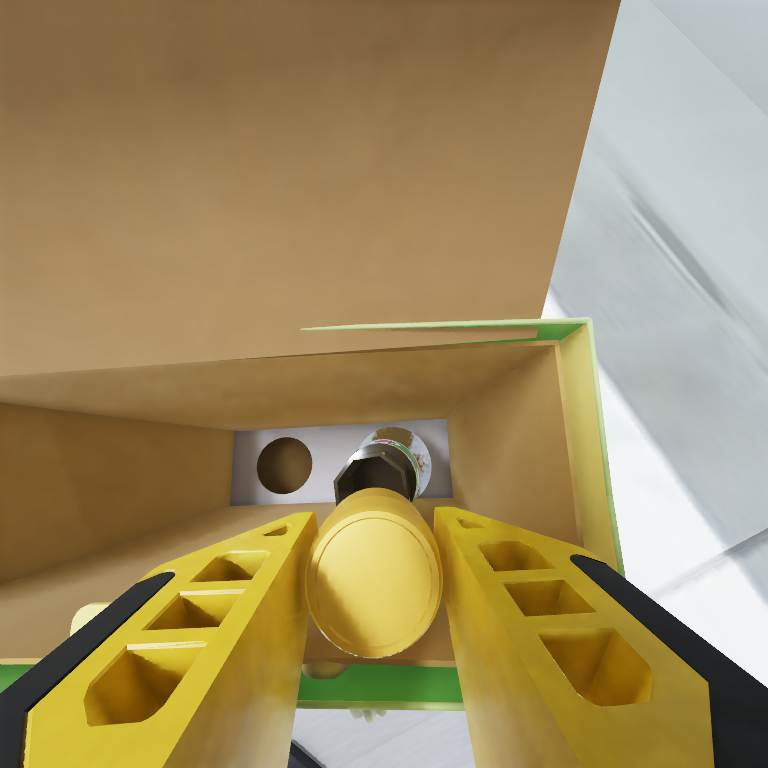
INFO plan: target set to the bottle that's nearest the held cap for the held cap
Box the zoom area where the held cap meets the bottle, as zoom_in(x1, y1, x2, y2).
zoom_in(210, 410, 480, 680)
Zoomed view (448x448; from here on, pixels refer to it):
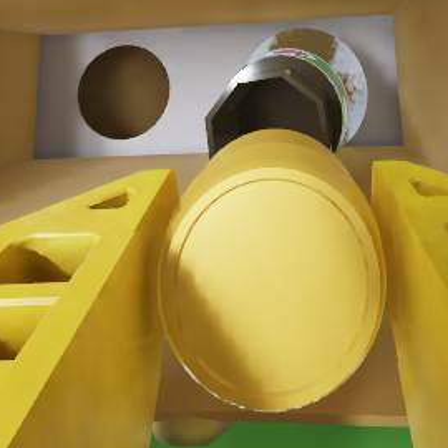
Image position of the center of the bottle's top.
(266, 134)
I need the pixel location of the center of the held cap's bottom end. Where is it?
(274, 216)
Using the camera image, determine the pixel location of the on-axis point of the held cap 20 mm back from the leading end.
(273, 249)
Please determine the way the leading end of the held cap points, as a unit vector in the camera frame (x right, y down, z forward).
[-0.01, 0.22, 0.98]
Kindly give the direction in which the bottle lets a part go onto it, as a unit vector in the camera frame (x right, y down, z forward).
[0.08, 0.19, 0.98]
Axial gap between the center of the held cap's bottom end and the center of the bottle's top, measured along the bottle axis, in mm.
Hard to tell from nearly end-on: about 4 to 16 mm. A look from the side would help.
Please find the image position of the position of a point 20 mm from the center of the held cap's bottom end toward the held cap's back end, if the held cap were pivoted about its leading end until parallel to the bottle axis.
(261, 253)
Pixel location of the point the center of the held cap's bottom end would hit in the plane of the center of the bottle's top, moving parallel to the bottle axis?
(278, 208)
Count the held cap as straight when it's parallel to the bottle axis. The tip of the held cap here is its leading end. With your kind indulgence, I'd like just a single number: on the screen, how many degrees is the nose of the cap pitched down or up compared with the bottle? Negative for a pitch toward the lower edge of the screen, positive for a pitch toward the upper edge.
-2°
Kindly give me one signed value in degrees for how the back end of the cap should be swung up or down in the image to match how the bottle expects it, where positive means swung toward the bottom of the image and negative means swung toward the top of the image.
+2°
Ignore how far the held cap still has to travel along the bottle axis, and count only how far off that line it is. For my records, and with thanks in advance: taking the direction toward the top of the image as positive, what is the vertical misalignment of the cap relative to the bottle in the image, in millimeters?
-14.8 mm
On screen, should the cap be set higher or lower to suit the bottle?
higher
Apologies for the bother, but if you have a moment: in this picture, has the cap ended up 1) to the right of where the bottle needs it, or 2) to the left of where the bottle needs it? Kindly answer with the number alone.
1
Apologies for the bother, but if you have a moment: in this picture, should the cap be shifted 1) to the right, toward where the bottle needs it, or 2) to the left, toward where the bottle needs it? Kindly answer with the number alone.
2
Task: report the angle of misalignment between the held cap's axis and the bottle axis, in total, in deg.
6
